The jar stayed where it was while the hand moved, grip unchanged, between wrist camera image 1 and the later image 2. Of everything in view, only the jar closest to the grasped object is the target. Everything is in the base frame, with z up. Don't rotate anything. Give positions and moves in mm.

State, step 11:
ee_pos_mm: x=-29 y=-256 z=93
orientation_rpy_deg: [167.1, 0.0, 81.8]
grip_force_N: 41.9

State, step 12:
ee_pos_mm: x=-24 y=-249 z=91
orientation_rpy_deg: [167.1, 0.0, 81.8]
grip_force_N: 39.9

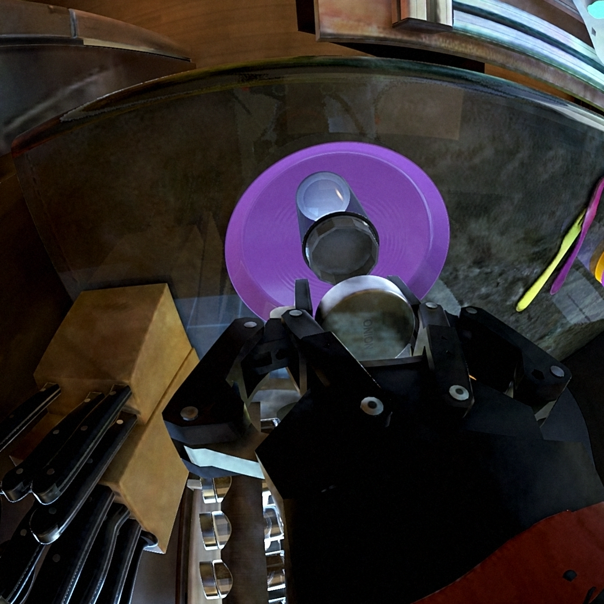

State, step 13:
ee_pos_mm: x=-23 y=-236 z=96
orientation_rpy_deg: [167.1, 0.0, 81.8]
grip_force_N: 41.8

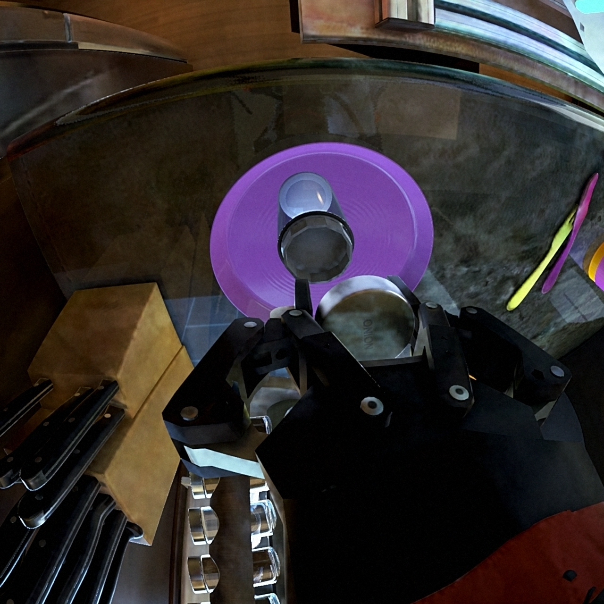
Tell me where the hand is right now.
x=-23 y=-236 z=96
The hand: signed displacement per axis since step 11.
x=6 y=20 z=3
